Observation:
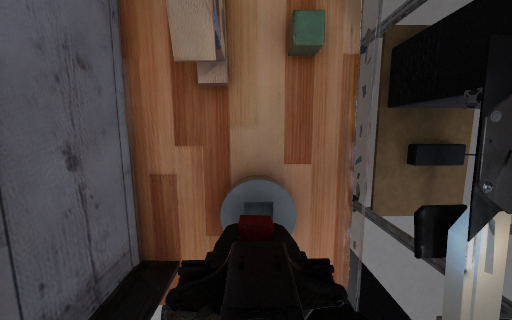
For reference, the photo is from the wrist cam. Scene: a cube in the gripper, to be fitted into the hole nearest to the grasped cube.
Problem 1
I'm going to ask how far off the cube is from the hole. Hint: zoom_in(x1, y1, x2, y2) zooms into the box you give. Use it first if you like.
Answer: zoom_in(210, 170, 310, 270)
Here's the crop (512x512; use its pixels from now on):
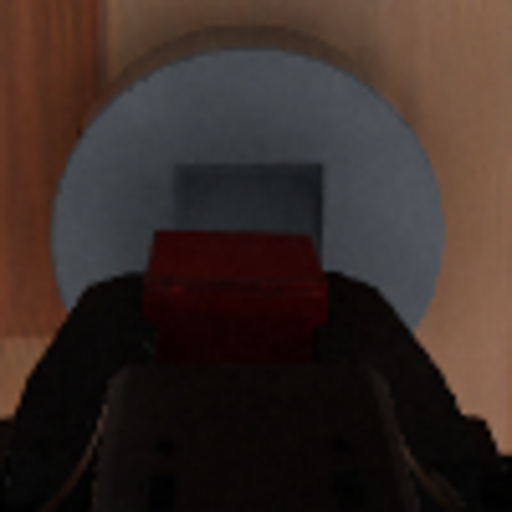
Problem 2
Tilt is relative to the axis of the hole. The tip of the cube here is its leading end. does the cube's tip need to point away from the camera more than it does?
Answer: no
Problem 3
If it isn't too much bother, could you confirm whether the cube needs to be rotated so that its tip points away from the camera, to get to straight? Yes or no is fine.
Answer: No
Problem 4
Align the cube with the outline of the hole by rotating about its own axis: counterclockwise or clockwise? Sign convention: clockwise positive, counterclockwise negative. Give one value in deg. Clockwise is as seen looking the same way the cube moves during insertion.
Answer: -2
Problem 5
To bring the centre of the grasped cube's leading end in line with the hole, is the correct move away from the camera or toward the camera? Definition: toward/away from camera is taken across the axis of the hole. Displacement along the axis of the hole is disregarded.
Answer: Toward
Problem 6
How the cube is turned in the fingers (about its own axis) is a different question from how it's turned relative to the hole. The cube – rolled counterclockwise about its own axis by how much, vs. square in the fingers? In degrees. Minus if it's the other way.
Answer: -2
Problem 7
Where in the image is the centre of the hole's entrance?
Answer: (247, 240)
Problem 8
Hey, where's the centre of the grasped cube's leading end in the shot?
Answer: (230, 312)
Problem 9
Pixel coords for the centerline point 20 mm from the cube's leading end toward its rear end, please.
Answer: (231, 354)
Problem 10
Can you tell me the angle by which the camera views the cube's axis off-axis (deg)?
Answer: 19 degrees
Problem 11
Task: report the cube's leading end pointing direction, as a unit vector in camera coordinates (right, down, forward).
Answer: [-0.02, 0.00, 1.00]
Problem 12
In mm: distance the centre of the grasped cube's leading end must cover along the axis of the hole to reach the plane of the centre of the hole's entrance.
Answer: Unclear at this size: probably 20 to 43 mm. A closer look would help.
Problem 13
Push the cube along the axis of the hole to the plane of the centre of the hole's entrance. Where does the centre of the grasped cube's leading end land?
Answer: (227, 249)
